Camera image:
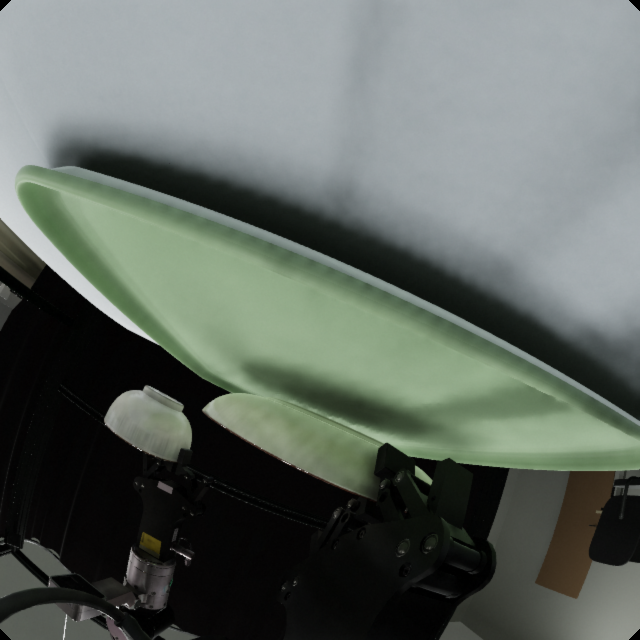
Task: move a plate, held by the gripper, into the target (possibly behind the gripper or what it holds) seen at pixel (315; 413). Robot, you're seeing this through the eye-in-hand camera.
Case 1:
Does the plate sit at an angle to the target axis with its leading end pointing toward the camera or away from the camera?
Away
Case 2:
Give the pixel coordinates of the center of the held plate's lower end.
(336, 431)
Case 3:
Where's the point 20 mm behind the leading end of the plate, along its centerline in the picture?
(324, 456)
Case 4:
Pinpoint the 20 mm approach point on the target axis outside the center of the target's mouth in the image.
(305, 438)
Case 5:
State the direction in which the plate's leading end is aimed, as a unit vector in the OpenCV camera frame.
[0.43, -0.82, 0.38]
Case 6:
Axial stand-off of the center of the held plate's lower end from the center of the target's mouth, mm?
7.2 mm
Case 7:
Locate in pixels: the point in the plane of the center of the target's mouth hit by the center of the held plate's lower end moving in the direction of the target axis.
(340, 421)
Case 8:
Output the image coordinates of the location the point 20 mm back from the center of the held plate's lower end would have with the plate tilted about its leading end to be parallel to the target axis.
(326, 457)
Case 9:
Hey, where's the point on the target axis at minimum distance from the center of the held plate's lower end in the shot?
(311, 422)
